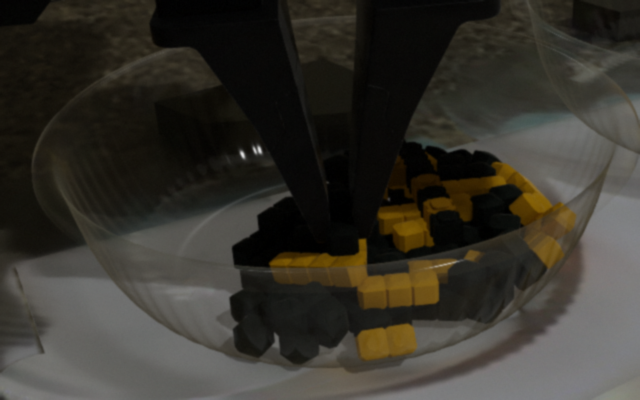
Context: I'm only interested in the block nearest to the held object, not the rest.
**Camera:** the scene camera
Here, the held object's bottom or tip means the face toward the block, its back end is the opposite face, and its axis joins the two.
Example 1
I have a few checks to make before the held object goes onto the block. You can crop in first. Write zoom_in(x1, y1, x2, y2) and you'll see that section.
zoom_in(290, 180, 390, 280)
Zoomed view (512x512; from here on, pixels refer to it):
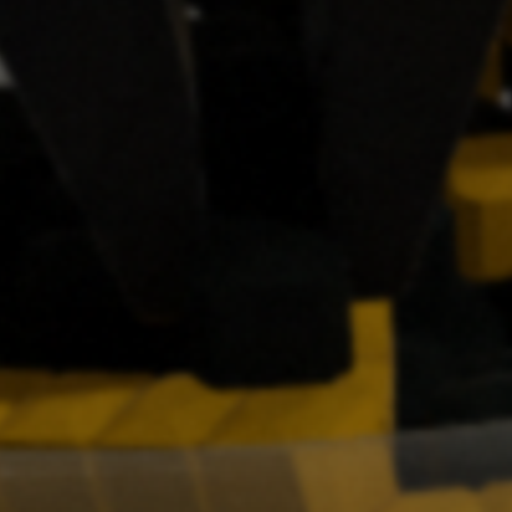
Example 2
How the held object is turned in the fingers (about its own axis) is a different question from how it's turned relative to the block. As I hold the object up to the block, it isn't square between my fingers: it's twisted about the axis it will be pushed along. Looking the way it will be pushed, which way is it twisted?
Clockwise
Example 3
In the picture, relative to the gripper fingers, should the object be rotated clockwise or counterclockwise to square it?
It should be rotated counterclockwise.
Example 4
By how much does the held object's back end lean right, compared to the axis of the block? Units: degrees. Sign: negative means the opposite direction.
-1
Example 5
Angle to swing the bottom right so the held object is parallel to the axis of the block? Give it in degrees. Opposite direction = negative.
-1
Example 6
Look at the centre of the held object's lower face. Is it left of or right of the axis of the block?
left
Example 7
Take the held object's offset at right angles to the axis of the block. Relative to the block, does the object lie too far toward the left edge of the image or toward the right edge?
It lies too far toward the left edge.
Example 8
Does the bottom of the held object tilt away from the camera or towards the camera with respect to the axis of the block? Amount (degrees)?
4 degrees away
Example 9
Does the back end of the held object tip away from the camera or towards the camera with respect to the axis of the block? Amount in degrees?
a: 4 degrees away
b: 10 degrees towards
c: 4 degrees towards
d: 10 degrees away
c
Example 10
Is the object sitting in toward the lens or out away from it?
in
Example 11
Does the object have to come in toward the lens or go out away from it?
out
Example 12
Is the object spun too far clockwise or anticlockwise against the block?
anticlockwise
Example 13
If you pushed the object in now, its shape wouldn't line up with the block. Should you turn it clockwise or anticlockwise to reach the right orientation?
Turn it clockwise.
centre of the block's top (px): [319, 342]
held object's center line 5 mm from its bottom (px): [262, 184]
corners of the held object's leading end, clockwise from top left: [188, 148], [341, 137], [356, 384], [192, 395]
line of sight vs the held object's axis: 55 degrees
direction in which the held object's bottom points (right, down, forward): [0.08, 0.84, 0.54]
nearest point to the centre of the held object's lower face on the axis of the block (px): [312, 232]
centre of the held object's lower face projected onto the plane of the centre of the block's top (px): [276, 372]
